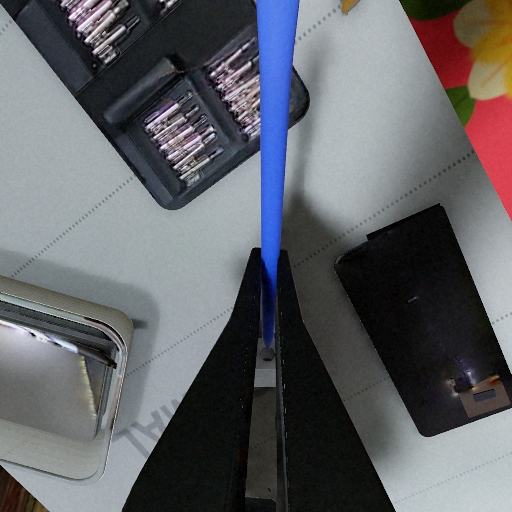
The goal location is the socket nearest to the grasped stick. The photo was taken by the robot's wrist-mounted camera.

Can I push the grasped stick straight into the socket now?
Yes. It's lined up and straight, so slide it straight in.
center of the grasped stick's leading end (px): (267, 347)
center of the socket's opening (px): (267, 354)
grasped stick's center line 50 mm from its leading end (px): (269, 296)
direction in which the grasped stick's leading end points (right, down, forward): [0.02, 0.65, 0.76]
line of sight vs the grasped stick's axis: 23.1°
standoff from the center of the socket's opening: 0.0078 m
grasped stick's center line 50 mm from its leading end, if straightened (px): (270, 295)
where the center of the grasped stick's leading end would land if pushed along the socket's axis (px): (267, 353)
